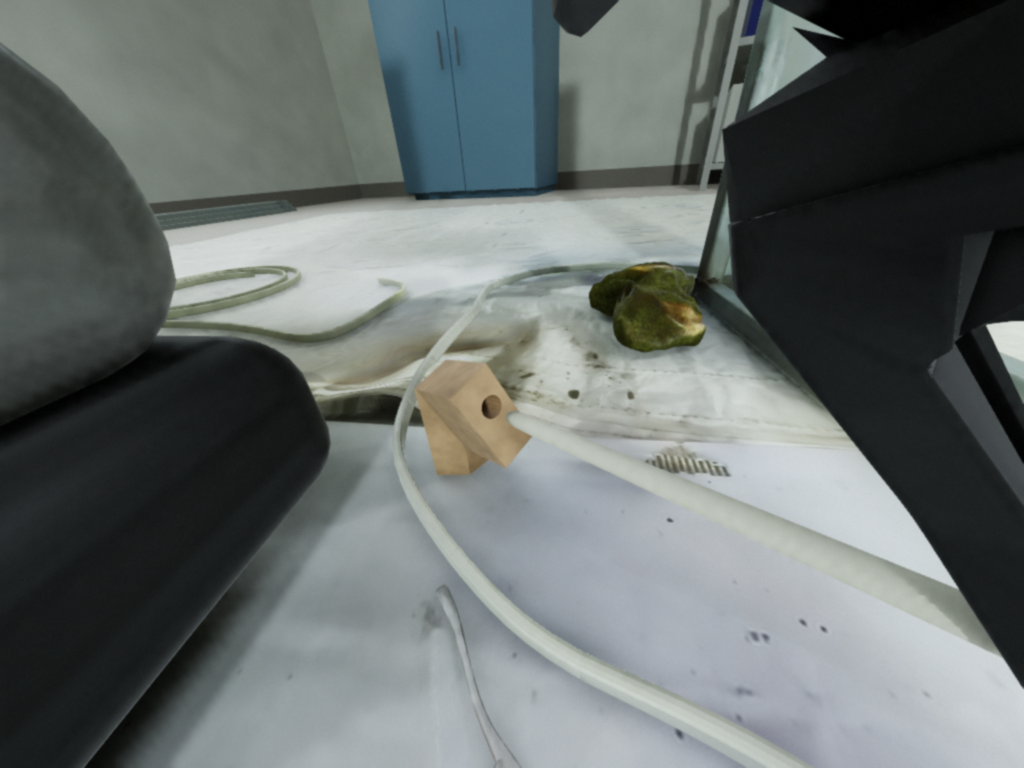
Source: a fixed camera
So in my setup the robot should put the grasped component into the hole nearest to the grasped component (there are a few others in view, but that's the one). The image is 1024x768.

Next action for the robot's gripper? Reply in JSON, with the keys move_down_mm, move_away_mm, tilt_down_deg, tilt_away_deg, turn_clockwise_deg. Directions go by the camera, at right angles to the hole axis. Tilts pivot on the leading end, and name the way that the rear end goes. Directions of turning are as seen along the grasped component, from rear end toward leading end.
{"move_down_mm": -1.7, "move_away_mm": -9.7, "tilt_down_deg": -5, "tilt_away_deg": -2, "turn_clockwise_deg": 0}
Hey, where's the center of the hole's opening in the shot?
(491, 407)
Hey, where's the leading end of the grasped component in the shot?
(508, 415)
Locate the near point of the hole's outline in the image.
(482, 404)
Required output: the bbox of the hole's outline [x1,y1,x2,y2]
[481, 395, 501, 418]
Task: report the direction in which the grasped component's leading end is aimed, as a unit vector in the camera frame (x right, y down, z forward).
[-0.61, -0.19, 0.77]
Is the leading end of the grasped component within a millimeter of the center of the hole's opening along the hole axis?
yes
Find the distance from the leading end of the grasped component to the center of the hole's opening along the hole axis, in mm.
0.9
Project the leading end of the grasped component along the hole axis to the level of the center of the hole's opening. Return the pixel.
(507, 415)
